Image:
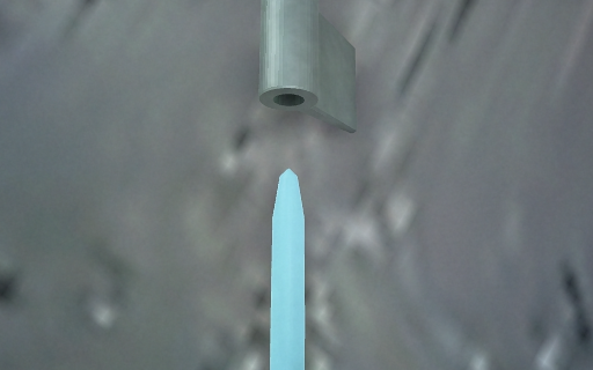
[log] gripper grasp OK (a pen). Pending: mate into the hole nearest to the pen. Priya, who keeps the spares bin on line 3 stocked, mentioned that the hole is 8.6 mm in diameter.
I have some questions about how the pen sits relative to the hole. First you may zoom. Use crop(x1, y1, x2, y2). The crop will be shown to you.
crop(160, 20, 450, 310)
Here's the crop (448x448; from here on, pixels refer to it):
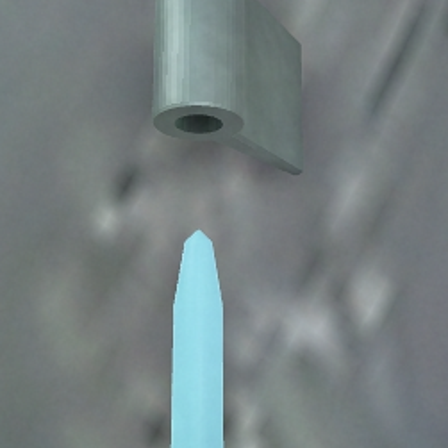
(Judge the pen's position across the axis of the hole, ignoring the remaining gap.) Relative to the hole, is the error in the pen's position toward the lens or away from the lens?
Toward the lens
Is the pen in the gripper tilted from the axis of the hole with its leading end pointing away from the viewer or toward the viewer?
toward
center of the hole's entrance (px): [198, 124]
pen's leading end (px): [198, 229]
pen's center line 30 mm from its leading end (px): [197, 411]
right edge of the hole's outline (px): [223, 124]
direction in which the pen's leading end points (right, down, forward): [0.01, -1.00, 0.07]
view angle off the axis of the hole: 68 degrees
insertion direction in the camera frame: [0.01, -0.99, 0.16]
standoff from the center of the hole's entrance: 20 mm
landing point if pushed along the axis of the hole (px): [200, 116]
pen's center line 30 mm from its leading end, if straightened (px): [196, 414]
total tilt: 5 degrees
